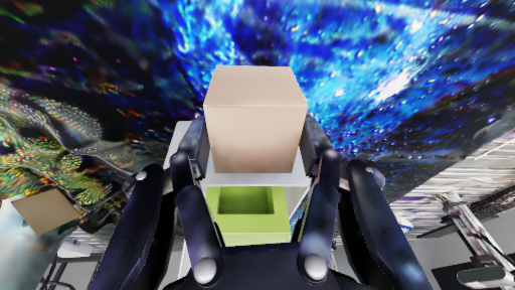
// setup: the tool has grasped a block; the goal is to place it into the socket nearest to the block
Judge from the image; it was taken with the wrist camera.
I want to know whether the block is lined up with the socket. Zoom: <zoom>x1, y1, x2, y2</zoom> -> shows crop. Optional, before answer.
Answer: <zoom>120, 20, 350, 250</zoom>
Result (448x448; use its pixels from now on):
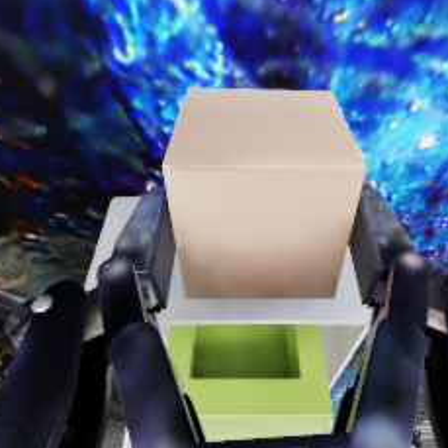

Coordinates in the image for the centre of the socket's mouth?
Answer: (245, 326)

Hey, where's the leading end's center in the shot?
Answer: (259, 247)

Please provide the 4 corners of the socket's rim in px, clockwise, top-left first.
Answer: (197, 281), (291, 284), (301, 378), (188, 378)

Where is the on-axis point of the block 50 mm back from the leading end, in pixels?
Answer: (262, 144)

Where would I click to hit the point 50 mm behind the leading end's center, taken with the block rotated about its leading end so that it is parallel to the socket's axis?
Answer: (276, 154)

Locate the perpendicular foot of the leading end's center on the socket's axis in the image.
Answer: (259, 248)

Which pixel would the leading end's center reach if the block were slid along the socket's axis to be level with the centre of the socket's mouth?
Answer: (245, 325)

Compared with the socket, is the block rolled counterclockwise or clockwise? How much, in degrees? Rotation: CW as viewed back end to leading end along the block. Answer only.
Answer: Clockwise, 1°

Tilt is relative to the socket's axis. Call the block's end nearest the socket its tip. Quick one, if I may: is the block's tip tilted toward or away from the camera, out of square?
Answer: Toward

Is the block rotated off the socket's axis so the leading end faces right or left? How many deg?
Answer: Right, 6°

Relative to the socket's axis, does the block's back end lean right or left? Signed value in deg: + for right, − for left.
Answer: -6
